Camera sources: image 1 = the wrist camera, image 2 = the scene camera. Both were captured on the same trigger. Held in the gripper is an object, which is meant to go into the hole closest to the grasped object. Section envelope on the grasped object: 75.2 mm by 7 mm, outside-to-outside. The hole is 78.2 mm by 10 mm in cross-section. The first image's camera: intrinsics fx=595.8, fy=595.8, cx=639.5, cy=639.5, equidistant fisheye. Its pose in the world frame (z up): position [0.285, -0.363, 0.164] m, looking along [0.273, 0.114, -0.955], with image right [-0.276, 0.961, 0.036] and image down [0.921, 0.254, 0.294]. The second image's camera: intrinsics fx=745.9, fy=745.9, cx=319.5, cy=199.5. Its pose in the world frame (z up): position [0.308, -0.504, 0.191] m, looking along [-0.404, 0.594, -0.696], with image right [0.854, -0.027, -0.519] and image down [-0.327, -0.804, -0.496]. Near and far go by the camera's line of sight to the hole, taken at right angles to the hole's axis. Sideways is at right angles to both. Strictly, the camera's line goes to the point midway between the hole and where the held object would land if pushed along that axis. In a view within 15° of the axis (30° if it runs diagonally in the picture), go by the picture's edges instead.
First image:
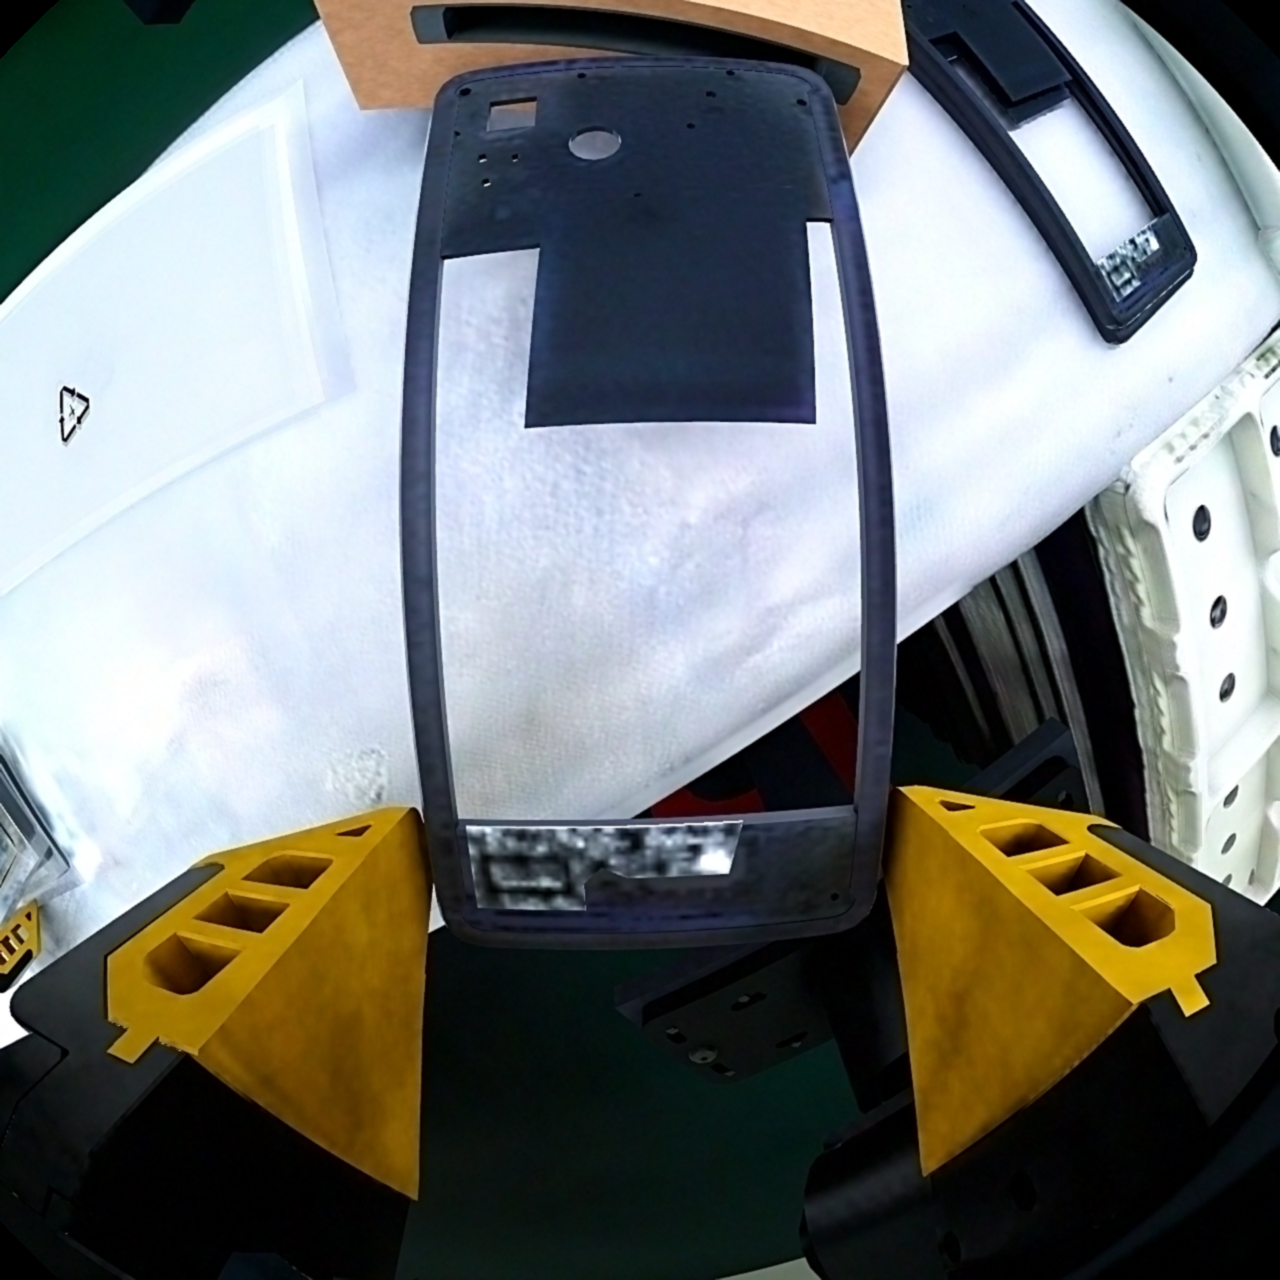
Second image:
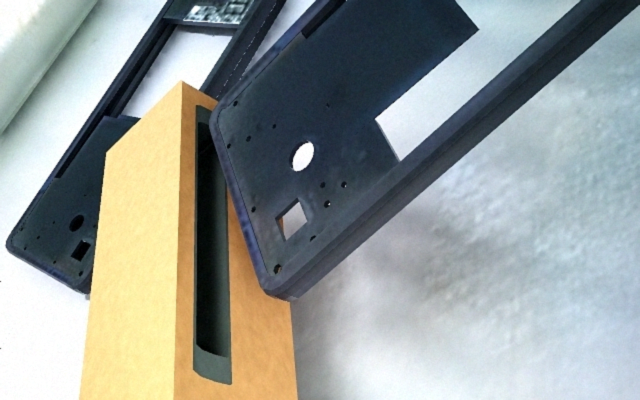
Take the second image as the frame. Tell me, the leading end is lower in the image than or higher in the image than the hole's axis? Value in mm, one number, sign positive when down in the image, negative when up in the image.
0

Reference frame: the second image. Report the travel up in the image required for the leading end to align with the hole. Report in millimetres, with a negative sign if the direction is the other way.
0

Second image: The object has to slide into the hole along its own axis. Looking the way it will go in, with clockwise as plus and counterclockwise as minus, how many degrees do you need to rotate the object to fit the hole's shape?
+4°

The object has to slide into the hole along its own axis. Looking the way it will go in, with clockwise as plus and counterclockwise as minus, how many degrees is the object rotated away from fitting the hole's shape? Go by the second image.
-4°

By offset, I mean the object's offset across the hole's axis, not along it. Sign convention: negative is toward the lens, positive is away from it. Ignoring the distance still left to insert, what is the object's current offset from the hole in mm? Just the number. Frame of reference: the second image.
3

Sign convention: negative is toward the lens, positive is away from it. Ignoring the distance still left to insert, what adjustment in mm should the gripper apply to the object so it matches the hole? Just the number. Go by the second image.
-3

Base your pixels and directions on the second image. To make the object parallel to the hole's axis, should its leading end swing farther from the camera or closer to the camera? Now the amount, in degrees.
farther, 12°
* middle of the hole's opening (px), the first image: (630, 33)
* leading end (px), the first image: (632, 64)
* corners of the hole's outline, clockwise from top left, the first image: (440, 7), (830, 61), (815, 93), (447, 40)
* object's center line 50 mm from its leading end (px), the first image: (640, 262)
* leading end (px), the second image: (237, 204)
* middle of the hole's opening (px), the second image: (211, 226)
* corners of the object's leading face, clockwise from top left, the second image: (204, 122), (221, 132), (279, 305), (259, 297)
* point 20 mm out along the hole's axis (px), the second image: (258, 190)
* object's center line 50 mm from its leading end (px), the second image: (368, 78)
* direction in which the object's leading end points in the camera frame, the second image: [-0.70, 0.64, 0.34]
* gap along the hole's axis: 10 mm
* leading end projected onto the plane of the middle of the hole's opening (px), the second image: (215, 221)
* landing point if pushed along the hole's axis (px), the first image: (641, 40)

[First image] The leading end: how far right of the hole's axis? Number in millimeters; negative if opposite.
3
